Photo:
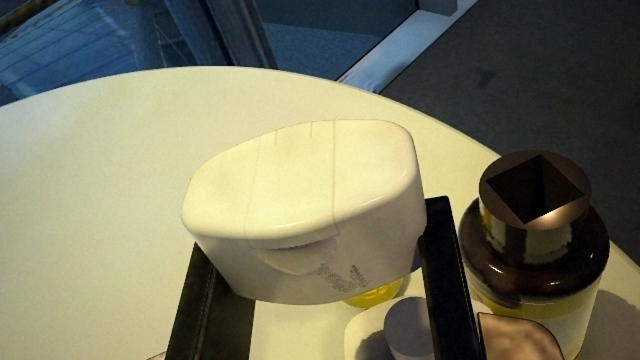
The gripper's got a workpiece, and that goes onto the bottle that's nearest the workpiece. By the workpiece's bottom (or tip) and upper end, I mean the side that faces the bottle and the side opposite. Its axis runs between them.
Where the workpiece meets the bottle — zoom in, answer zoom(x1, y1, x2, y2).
zoom(160, 40, 480, 360)
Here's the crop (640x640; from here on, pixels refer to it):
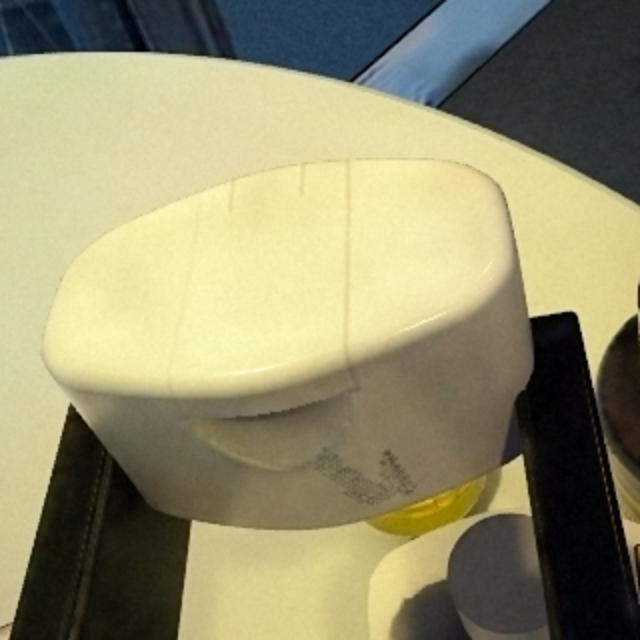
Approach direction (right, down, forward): [0.26, 0.64, 0.72]

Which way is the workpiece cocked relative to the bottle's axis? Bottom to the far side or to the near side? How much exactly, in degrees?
4° to the near side

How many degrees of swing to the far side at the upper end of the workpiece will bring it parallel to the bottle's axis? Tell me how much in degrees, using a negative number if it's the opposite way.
-4
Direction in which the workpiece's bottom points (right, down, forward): [0.28, 0.70, 0.66]
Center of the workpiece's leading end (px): (331, 409)

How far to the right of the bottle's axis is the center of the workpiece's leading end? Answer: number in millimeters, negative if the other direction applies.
-13.6
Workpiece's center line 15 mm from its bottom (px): (290, 318)
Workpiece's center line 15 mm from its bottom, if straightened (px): (292, 326)
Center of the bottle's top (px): (509, 570)
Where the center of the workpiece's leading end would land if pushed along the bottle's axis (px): (413, 585)
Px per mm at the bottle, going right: 7.1
